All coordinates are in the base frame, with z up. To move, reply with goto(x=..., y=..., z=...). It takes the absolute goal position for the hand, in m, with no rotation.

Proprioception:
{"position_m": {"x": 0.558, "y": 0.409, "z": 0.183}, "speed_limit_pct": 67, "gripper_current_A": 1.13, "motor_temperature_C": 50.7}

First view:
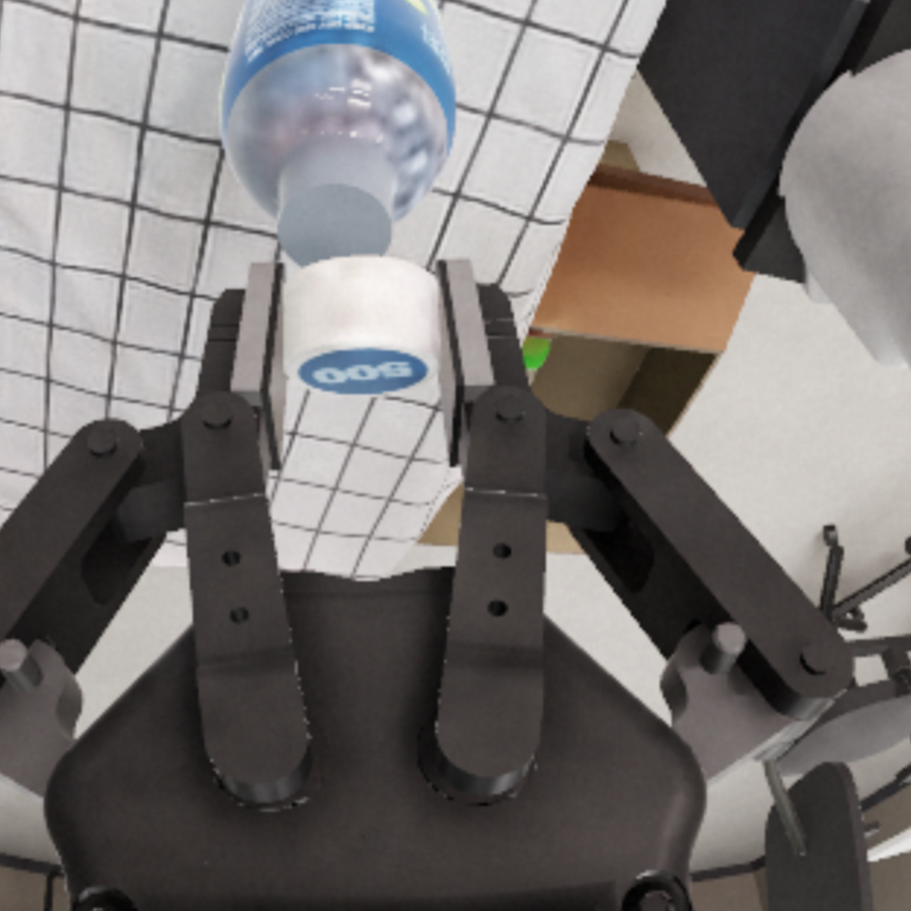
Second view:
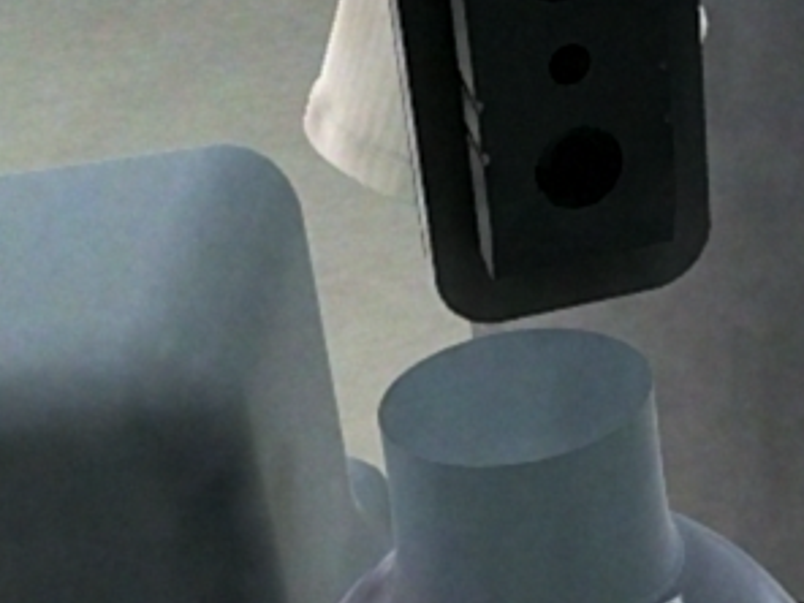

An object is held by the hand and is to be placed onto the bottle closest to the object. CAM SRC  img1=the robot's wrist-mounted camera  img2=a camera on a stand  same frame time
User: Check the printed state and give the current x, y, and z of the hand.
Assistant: {"x": 0.558, "y": 0.409, "z": 0.183}

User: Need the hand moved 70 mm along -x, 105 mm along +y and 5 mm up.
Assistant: goto(x=0.488, y=0.514, z=0.188)

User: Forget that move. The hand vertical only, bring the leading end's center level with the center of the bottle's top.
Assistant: goto(x=0.558, y=0.409, z=0.162)
